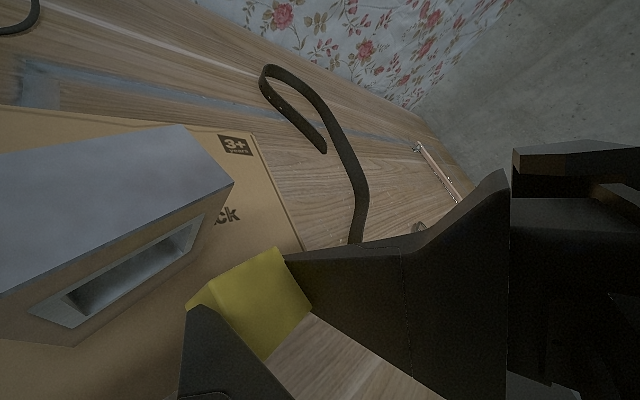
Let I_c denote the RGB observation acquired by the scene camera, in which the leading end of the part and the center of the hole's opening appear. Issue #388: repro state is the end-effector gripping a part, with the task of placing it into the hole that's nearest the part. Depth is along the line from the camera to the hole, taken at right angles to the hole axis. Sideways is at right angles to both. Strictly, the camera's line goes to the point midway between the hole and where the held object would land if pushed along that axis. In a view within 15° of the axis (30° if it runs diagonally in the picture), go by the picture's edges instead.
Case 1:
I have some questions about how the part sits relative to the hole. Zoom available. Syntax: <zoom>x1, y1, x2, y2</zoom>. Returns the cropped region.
<zoom>30, 60, 370, 400</zoom>
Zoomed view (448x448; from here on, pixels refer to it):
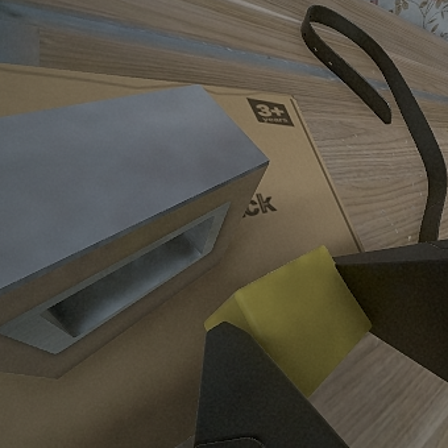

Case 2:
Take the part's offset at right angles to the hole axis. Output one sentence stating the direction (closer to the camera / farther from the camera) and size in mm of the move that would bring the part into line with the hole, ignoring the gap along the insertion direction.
Move it 4 mm closer to the camera.

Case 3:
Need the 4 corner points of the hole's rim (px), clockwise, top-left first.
(37, 314), (215, 214), (201, 255), (74, 338)

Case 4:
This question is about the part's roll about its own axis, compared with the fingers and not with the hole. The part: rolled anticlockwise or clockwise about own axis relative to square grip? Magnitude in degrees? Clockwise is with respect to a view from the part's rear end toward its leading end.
clockwise, 8°

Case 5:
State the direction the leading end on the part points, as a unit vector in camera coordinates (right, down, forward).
[-0.55, -0.82, 0.16]

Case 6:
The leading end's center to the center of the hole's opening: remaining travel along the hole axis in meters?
0.018 m

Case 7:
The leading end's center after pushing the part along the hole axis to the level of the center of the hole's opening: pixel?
(218, 230)

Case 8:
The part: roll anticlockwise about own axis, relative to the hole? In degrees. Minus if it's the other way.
-7

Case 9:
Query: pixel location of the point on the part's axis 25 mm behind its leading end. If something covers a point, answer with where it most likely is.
(314, 368)

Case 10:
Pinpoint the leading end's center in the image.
(266, 281)

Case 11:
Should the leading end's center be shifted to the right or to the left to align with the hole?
left

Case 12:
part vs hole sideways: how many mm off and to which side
16 mm, right

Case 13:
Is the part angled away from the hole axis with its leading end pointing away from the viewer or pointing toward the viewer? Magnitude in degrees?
away, 3°

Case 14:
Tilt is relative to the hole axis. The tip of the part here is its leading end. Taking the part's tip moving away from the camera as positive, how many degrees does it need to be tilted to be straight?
-3°

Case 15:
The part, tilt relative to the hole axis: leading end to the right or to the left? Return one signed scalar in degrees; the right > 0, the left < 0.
13

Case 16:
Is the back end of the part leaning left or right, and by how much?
Left, 13°

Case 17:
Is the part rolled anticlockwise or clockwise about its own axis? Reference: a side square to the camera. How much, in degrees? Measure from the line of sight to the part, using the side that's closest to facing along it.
clockwise, 26°

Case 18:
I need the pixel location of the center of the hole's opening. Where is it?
(146, 274)
